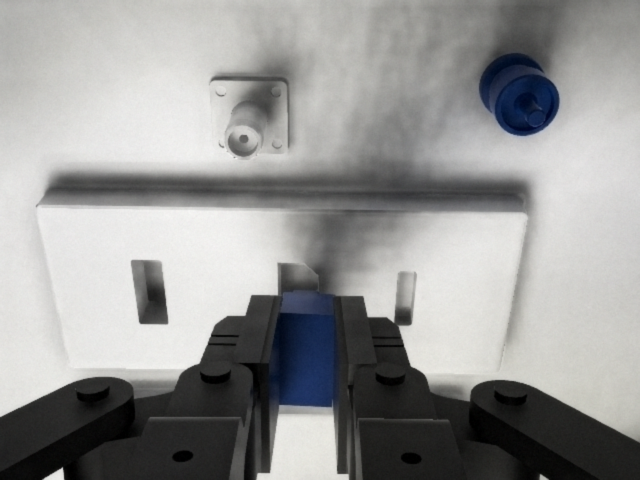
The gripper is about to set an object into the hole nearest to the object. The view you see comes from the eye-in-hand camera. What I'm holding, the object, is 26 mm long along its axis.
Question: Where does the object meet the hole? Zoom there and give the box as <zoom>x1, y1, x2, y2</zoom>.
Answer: <zoom>220, 200, 450, 430</zoom>
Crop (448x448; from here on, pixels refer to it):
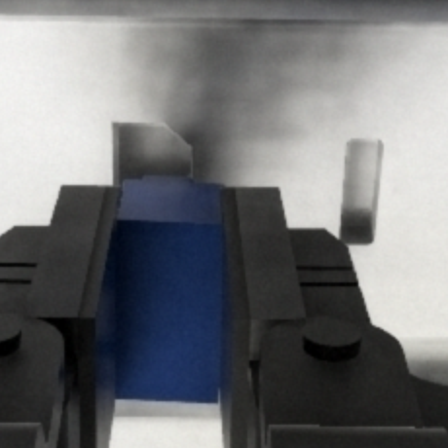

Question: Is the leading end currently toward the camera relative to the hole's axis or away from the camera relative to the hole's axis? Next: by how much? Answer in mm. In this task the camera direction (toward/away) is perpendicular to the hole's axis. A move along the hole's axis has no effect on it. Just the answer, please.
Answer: Away, 5 mm

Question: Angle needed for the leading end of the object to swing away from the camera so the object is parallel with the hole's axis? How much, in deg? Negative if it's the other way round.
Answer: -19

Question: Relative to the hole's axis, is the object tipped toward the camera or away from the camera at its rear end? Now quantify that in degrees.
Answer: Toward, 19°

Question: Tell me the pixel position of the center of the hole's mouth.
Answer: (152, 184)

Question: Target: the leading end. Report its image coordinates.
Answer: (171, 238)

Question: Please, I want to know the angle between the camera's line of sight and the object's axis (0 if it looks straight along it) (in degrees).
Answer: 18°

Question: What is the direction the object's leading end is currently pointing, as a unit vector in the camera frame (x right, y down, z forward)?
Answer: [0.00, -0.20, 0.98]

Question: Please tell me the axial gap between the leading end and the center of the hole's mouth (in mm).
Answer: 4 mm

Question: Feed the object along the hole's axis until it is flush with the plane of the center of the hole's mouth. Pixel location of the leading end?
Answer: (172, 218)
